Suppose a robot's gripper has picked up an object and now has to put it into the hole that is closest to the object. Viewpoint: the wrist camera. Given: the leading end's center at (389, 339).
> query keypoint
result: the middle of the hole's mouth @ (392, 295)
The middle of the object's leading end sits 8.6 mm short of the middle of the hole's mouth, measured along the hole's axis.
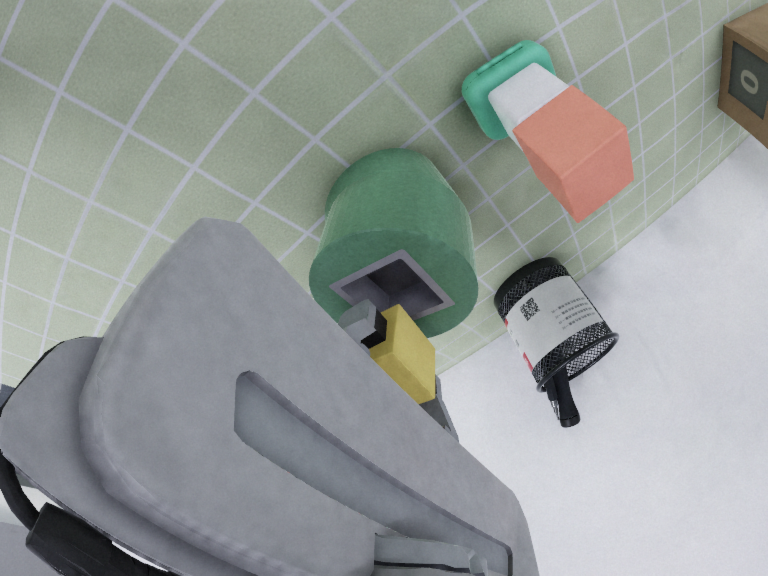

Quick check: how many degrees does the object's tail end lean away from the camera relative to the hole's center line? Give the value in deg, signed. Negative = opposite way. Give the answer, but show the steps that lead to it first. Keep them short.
Leading end at (389, 339)
20 mm back along its center line: (384, 367)
If it were straight, that would be at (385, 374)
The difference has a component of 4.9 px toward the camera
At about 0.99 px/mm, that's 4.9 / 0.99 = 4.9 mm
Its tail end leans asin(4.9 / 20) = 14° that way, so its leading end points away from the camera
=> -14
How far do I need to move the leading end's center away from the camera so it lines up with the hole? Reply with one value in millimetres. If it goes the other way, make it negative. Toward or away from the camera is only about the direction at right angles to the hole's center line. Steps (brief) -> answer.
Leading end at (389, 339), hole at (392, 295)
Gap along the axis ≈ 8.6 mm
Pushed straight in, it lands at (390, 325)
Its miss has a component of 30.3 px away from the camera
Scale that way ≈ 1.23 px/mm
Offset = 30.3 / 1.23 = 24.6 mm
=> -24.6
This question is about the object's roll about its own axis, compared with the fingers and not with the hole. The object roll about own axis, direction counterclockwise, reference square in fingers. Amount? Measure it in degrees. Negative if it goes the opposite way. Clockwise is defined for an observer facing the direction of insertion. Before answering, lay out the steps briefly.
Across its leading end, its midline runs from (362, 351) to (418, 326)
Square in the fingers, that would run from (363, 351) to (418, 326)
So it's rolled about 1° clockwise
=> -1
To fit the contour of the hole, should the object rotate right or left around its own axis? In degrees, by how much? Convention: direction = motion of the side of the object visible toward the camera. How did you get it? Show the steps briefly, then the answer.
Across its leading end, its midline runs from (362, 351) to (418, 326)
Matched to the hole, that would run from (363, 351) to (418, 325)
So it's rolled about 1° right
=> left, 1°
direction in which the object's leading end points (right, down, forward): [0.13, -0.56, 0.82]
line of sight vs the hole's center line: 50°
